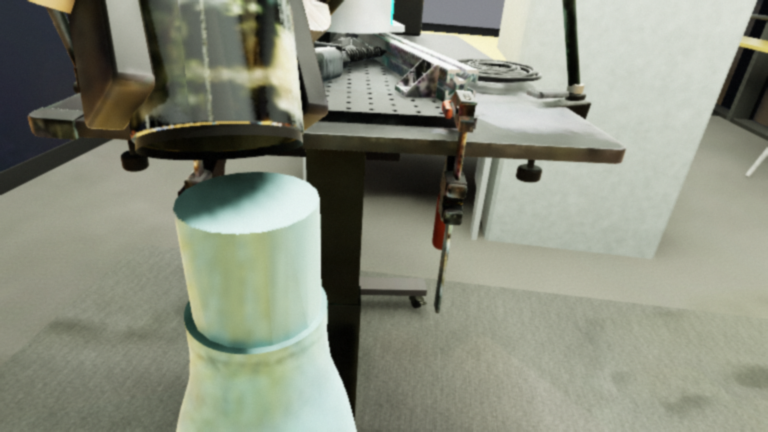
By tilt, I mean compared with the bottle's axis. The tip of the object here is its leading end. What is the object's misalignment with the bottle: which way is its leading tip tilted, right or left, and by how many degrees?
Right, 2 degrees

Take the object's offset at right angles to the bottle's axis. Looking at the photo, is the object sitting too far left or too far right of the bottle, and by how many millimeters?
Too far left, 4 mm

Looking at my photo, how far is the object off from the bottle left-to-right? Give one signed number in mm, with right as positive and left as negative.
-4 mm

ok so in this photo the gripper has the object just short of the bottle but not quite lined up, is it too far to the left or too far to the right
too far to the left

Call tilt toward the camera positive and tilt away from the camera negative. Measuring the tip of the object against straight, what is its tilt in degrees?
+28°

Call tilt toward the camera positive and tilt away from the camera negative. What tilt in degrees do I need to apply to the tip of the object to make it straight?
-28°

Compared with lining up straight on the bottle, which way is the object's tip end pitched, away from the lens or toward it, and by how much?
Toward the lens, 28°

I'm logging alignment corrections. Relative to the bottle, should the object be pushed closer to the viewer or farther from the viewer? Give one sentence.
It should be pushed closer to the viewer.
